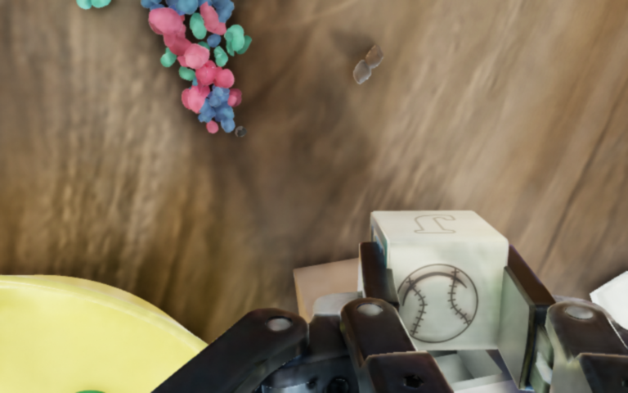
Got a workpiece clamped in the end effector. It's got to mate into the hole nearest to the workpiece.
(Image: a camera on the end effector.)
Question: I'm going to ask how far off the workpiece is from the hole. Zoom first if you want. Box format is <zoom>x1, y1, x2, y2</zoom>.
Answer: <zoom>280, 53, 620, 393</zoom>
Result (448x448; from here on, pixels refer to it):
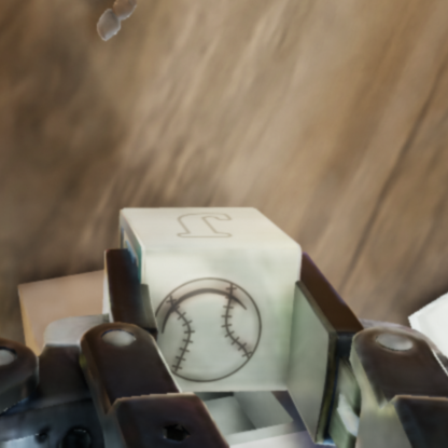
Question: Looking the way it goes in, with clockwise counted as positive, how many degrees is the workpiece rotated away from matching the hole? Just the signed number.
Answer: +6
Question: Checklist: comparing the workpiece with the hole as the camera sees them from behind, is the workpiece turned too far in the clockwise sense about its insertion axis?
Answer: Yes
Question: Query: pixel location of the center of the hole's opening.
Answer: [185, 392]
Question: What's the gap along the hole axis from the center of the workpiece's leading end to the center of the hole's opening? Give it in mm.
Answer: 5.1 mm
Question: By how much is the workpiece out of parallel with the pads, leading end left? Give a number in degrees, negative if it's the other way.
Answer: 0
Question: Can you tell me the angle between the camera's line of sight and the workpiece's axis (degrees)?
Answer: 65°
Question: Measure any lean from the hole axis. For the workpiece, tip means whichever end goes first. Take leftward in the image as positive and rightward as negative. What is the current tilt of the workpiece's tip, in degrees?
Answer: 6°
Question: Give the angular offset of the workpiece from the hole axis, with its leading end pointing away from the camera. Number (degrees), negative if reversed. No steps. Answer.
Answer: -6
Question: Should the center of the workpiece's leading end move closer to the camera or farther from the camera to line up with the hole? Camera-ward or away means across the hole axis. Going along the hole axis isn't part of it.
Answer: Closer
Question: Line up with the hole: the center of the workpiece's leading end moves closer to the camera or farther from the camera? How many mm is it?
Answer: Closer, 3.9 mm
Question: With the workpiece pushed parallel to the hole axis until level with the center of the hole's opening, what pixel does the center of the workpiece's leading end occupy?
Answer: [197, 381]
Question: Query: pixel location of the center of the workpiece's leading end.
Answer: [196, 360]
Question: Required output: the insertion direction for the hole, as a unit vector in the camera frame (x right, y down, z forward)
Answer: [0.12, 0.94, 0.31]
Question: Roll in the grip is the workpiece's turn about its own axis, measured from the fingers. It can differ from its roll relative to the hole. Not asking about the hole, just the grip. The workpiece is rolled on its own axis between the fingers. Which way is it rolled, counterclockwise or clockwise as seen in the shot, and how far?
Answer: Counterclockwise, 3°
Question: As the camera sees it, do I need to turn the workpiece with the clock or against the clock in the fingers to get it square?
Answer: with
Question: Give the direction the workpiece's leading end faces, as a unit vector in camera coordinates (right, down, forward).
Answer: [-0.01, 0.97, 0.23]
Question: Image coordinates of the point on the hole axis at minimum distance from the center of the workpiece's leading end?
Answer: [183, 371]
